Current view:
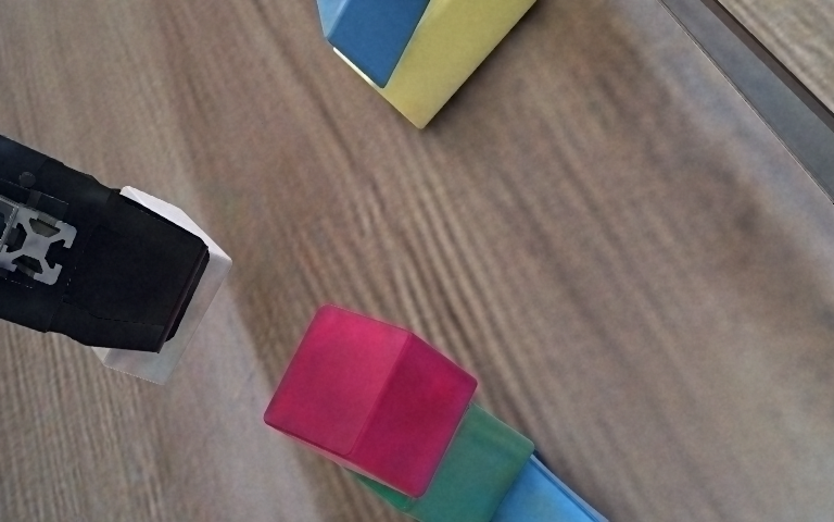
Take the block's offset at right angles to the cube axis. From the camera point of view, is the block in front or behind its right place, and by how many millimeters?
Behind, 17.6 mm
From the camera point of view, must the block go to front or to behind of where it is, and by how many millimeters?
To front, 17.6 mm
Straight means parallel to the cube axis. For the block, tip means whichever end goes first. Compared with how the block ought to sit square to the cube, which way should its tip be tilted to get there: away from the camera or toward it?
Away from the camera
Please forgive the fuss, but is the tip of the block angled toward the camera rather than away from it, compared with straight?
Yes
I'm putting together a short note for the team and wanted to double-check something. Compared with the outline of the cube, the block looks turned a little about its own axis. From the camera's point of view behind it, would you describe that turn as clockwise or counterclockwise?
Clockwise
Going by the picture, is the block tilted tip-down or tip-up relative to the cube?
tip-up
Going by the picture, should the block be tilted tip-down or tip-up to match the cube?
tip-down
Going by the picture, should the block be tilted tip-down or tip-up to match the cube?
tip-down
